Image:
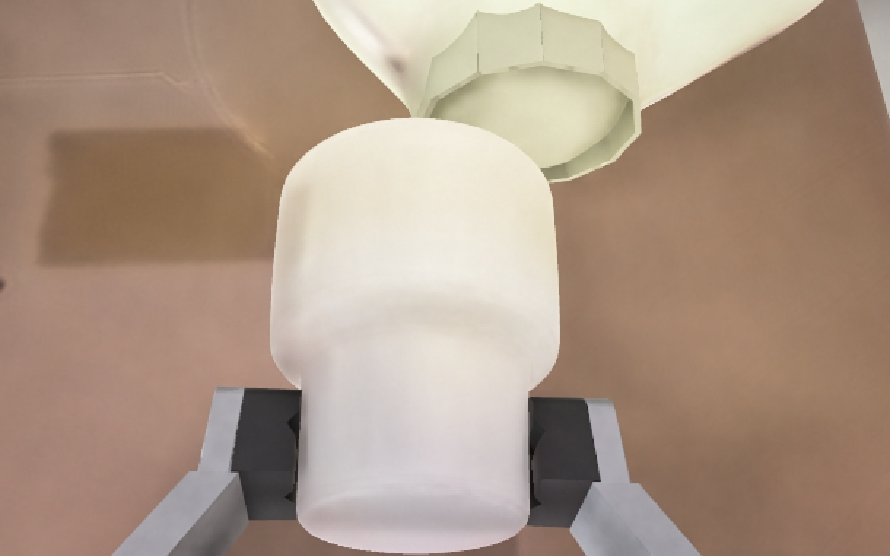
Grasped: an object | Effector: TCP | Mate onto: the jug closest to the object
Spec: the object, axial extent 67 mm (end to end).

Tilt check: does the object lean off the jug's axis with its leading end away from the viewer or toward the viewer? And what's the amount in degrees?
11° away

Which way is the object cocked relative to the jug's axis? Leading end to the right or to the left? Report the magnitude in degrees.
1° left

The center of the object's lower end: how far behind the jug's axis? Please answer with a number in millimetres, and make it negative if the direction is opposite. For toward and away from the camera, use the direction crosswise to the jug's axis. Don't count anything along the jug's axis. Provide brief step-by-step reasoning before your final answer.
Leading end at (416, 210), jug at (528, 132)
Gap along the axis ≈ 22.2 mm
Pushed straight on, it lands at (418, 123)
Its miss has a component of 12.4 px toward the viewer
Scale that way ≈ 2.44 px/mm
Offset = 12.4 / 2.44 = 5.1 mm
Final answer: -5.1

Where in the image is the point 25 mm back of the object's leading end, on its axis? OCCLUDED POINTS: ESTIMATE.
(415, 309)

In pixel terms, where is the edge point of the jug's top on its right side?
(642, 129)

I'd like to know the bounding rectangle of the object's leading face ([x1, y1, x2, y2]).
[281, 114, 551, 281]

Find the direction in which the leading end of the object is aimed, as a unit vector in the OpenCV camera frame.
[0.01, -0.83, 0.56]

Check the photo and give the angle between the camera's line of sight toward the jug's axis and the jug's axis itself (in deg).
57

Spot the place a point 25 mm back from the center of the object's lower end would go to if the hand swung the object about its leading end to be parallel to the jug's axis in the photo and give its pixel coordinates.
(414, 319)
